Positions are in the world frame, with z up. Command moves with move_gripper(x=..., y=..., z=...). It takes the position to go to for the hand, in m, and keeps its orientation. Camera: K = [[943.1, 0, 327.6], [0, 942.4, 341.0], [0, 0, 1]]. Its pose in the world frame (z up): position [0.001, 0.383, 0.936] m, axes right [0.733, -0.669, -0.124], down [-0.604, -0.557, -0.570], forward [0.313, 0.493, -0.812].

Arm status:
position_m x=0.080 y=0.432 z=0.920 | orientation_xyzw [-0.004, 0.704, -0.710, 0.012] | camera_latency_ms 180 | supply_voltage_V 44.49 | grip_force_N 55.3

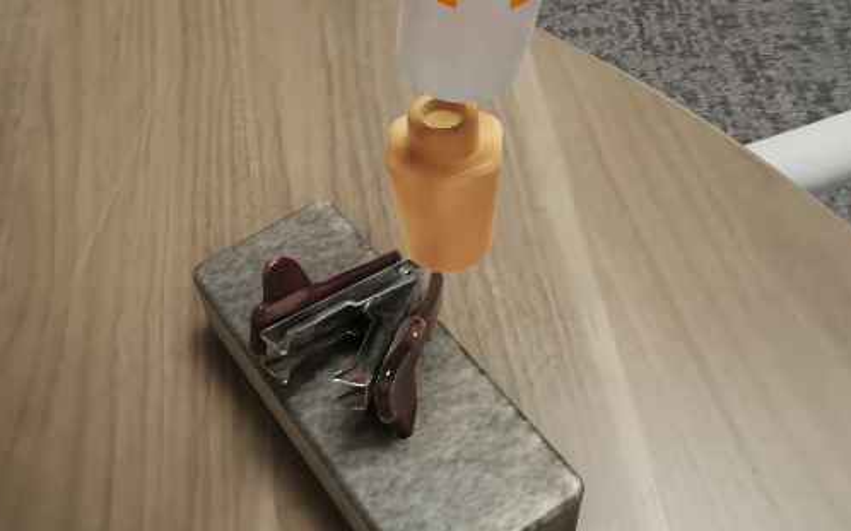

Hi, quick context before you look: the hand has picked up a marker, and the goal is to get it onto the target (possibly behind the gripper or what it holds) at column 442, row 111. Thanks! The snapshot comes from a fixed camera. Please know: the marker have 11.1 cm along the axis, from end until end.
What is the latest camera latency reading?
180 ms

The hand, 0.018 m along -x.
move_gripper(x=0.062, y=0.432, z=0.920)

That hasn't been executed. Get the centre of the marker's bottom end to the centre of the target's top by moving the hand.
move_gripper(x=0.080, y=0.436, z=0.907)
